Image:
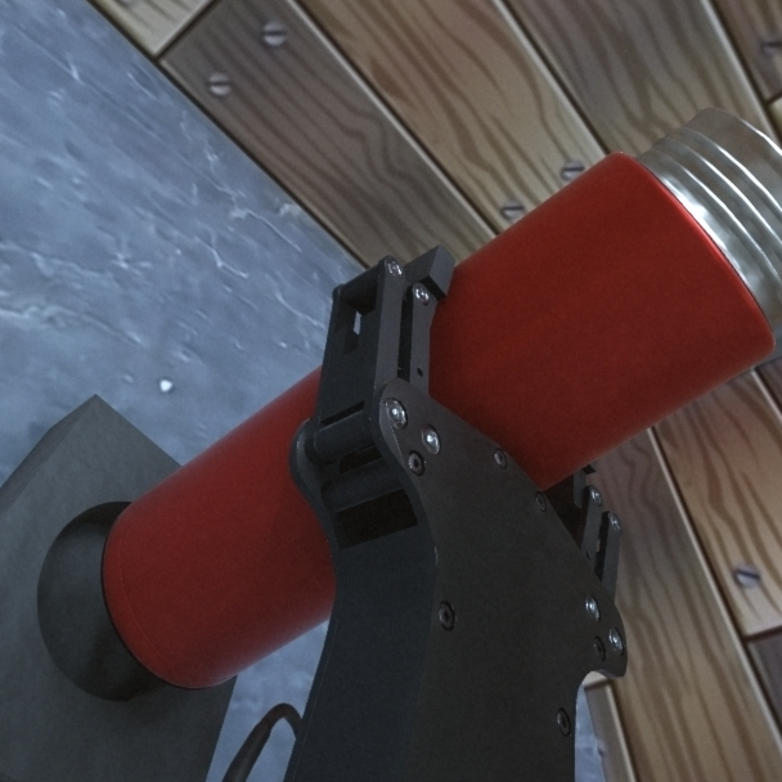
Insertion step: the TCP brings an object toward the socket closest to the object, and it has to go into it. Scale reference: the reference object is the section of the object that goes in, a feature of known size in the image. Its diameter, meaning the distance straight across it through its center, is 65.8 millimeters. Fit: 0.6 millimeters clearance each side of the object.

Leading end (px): [182, 585]
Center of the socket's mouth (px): [130, 592]
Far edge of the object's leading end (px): [238, 556]
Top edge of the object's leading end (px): [142, 499]
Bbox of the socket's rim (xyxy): [37, 501, 205, 701]
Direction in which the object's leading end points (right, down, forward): [-0.78, 0.58, 0.24]
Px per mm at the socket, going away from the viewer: 2.5
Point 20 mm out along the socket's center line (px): [165, 573]
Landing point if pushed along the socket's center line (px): [135, 609]
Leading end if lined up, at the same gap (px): [176, 568]
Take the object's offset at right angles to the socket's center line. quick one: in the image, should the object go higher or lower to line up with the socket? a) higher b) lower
a
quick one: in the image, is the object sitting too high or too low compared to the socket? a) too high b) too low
b
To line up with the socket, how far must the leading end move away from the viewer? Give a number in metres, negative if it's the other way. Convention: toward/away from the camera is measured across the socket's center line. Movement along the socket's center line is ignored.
0.000
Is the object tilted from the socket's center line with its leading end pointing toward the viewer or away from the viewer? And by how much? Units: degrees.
7° toward
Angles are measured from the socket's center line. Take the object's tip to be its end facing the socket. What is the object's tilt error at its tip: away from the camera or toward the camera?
The tip is off by 7° toward the camera.
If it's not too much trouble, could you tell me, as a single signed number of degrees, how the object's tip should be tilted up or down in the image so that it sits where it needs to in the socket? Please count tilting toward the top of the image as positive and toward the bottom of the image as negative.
+5°
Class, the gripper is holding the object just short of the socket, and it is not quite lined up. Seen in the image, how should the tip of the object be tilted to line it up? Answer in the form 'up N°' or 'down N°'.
up 5°
